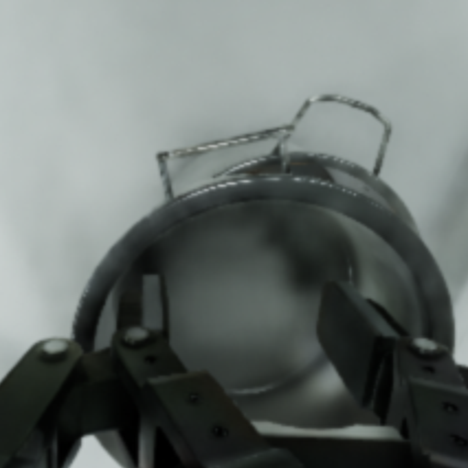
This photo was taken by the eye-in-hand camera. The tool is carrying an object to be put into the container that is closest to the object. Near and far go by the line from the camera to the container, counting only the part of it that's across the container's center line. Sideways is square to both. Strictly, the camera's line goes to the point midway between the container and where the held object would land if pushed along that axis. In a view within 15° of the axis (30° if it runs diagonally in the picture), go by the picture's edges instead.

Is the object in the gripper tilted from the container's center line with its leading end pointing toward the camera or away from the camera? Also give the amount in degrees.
0°

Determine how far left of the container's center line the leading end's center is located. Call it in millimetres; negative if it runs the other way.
16.9

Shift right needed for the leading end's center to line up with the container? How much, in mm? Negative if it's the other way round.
16.9

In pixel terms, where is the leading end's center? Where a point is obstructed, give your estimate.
[234, 293]

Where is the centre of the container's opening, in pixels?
[286, 289]

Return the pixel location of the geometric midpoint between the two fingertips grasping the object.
[240, 302]

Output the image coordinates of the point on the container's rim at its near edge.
[233, 177]

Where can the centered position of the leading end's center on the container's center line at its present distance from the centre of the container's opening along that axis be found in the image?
[287, 291]

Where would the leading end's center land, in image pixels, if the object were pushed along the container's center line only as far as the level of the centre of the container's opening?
[233, 291]

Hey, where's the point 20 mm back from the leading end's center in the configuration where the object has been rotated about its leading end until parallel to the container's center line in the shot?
[244, 320]
